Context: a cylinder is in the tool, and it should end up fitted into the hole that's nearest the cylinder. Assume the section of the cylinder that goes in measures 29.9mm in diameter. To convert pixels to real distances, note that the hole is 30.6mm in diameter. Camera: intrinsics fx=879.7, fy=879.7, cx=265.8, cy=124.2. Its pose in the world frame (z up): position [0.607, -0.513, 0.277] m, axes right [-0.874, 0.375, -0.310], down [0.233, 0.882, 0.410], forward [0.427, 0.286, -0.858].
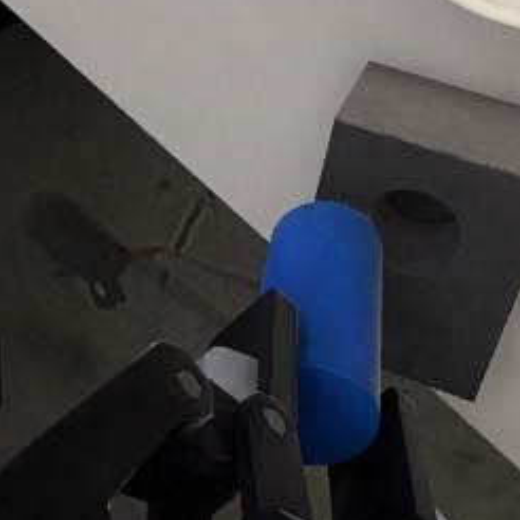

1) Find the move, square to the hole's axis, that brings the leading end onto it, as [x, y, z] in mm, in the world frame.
[-10.9, 19.5, 0.0]
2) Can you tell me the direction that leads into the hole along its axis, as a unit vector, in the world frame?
[0.00, 0.00, -1.00]
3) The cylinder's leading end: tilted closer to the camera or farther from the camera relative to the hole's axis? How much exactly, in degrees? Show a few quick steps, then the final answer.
If it were straight, the cylinder would be seen about 36° from end-on
It's seen about 37° from end-on
Its tail end leans 37 - 36 = 1° farther from the camera, so its leading end points closer to the camera
Final answer: closer, 1°
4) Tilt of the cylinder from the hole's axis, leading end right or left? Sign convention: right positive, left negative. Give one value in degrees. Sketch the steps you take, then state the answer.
Leading end at (325, 246)
50 mm back along its center line: (312, 385)
If it were straight, that would be at (268, 367)
The difference has a component of 47.8 px right
At about 4.62 px/mm, that's 47.8 / 4.62 = 10.3 mm
Its tail end leans asin(10.3 / 50) = 12° that way, so its leading end points left
Final answer: -12
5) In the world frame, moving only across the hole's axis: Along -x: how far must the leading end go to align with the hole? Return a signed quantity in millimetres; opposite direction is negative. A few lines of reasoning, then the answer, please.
Move right ≈ 20.7 mm, along [-0.78, 0.62, 0.00]
Move farther from the camera ≈ 8.6 mm, along [0.62, 0.78, 0.00]
x: 20.7 × -0.78 + 8.6 × 0.62 = -10.8 mm
Final answer: 10.8
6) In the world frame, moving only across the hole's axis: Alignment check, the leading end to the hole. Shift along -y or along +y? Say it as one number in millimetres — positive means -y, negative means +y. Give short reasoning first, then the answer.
Move right ≈ 20.7 mm, along [-0.78, 0.62, 0.00]
Move farther from the camera ≈ 8.6 mm, along [0.62, 0.78, 0.00]
y: 20.7 × 0.62 + 8.6 × 0.78 = 19.5 mm
Final answer: -19.5
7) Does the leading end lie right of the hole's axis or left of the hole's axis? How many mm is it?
left, 20.7 mm
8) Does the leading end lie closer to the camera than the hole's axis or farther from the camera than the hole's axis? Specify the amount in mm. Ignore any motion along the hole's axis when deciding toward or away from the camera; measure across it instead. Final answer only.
closer, 8.6 mm
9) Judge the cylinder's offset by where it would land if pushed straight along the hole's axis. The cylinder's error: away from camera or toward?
Toward the camera.
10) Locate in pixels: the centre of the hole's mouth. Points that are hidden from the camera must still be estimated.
(410, 233)
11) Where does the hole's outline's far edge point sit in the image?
(394, 271)
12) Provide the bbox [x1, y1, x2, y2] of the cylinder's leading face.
[270, 200, 382, 289]
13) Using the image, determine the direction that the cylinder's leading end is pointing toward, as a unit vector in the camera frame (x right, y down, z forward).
[0.12, -0.49, 0.87]
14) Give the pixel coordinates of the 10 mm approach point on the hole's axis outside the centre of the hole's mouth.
(404, 251)
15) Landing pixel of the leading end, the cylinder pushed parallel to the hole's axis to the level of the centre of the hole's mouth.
(355, 185)
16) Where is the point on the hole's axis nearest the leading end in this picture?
(388, 300)
